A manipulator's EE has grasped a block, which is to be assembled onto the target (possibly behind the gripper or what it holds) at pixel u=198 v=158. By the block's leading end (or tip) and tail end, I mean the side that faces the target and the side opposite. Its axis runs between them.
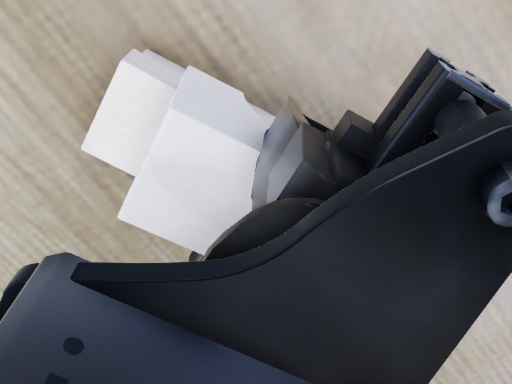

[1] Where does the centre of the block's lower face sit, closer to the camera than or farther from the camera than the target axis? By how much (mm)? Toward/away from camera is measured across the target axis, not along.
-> closer, 4.1 mm
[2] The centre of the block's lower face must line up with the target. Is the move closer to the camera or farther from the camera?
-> farther
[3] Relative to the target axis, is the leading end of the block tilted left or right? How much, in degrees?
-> left, 1°
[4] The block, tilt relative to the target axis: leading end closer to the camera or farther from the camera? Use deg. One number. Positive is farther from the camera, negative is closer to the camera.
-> -3
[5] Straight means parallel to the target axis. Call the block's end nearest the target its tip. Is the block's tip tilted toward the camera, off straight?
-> Yes.
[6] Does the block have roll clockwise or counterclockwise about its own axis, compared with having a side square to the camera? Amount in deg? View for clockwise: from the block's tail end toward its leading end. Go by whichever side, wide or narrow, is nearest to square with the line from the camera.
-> clockwise, 30°
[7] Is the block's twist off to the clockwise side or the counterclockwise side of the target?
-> counterclockwise
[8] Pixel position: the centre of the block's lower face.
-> [271, 166]
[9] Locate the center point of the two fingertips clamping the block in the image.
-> [280, 202]
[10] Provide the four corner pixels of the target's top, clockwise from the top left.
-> [120, 57], [318, 166], [264, 243], [78, 150]
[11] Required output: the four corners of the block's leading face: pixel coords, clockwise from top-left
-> [188, 64], [399, 172], [339, 250], [143, 159]
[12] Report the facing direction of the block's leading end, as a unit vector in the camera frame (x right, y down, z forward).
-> [0.01, -0.50, 0.87]
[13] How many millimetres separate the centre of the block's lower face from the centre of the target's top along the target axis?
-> 7.5 mm
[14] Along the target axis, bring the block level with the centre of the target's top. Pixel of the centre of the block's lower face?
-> [271, 155]
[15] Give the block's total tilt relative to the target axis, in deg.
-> 3°
